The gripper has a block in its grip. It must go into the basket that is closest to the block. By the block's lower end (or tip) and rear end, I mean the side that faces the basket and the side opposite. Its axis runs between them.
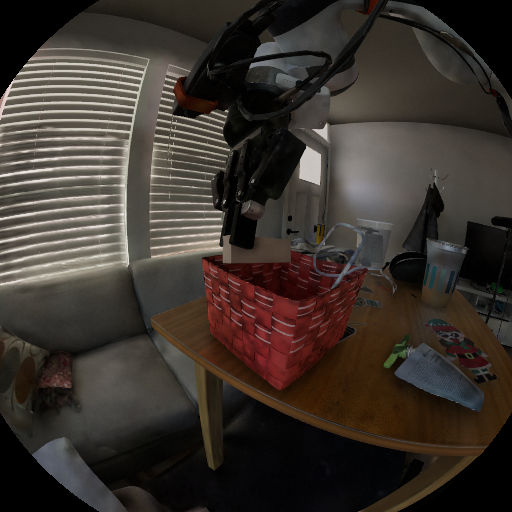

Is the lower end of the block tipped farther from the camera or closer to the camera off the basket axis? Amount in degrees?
Closer, 14°
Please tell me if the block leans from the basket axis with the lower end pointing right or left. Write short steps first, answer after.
Lower end at (259, 262)
20 mm back along its center line: (259, 242)
If it were straight, that would be at (261, 242)
The difference has a component of 1.7 px left
At about 1.03 px/mm, that's 1.7 / 1.03 = 1.7 mm
Its rear end leans asin(1.7 / 20) = 5° that way, so its lower end points right
Answer: Right
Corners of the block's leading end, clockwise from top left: (222, 263), (281, 262), (291, 262), (230, 263)
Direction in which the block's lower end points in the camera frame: [0.00, 1.00, -0.02]
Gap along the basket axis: 8.3 mm
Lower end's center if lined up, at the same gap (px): (287, 263)
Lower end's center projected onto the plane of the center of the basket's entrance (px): (259, 270)
